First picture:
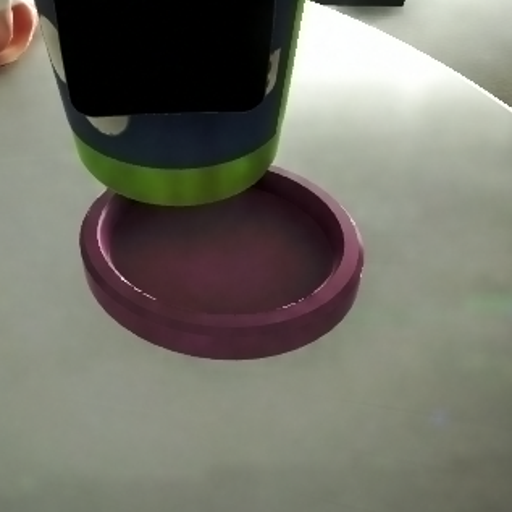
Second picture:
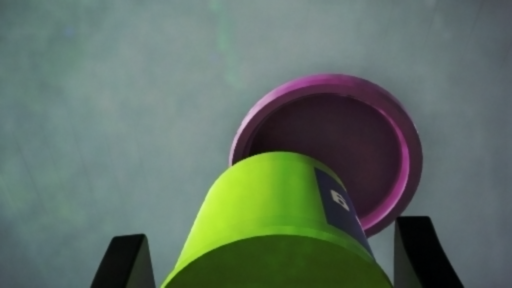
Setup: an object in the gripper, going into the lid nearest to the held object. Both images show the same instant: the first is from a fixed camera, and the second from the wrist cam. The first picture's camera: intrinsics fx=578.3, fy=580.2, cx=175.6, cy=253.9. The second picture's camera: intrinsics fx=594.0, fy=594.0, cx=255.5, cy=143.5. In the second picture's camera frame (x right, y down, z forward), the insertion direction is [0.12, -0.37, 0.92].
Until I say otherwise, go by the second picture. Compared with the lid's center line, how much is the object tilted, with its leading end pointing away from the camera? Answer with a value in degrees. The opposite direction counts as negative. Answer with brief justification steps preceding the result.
Leading end at (275, 214)
30 mm back along its center line: (278, 284)
If it were straight, that would be at (263, 284)
The difference has a component of 1.3 px closer to the camera
At about 4.04 px/mm, that's 1.3 / 4.04 = 0.3 mm
Its tail end leans asin(0.3 / 30) = 1° that way, so its leading end points farther from the camera
So: 1
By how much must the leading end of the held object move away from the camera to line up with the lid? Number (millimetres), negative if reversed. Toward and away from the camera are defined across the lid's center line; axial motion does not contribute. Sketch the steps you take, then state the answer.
The second picture: leading end at (275, 214), lid at (323, 169)
The first picture: leading end at (176, 141), lid at (219, 225)
Let g be the gap along the axis, d the offset away from the second picture's camera, and s the offset to the right in the second picture
s ≈ -10.9 mm
In the second picture it looks 11.8 mm out along the axis: 0.41 g + 0.91 d + 0.08 s = 11.8
In the first picture it looks 14.7 mm out along the axis: 0.81 g + 0.07 d - 0.58 s = 14.7
Solving: g = 9.5 mm, d = 9.6 mm
So: -9.6
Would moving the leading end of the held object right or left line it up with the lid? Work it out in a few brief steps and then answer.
Leading end at (275, 214), lid at (323, 169)
Gap along the axis ≈ 9.6 mm
Pushed straight in, it lands at (278, 197)
Its miss has a component of 41.3 px left
Scale that way ≈ 3.79 px/mm
Offset = 41.3 / 3.79 = 10.9 mm
So: Right
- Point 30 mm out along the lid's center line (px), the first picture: (225, 51)
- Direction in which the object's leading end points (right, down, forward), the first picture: [0.03, 0.71, 0.70]
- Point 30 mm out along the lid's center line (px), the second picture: (321, 227)
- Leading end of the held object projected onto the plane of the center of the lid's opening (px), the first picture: (177, 186)
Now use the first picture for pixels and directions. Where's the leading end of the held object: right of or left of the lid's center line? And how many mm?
7.7 mm left
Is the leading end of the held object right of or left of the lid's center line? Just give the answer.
Left
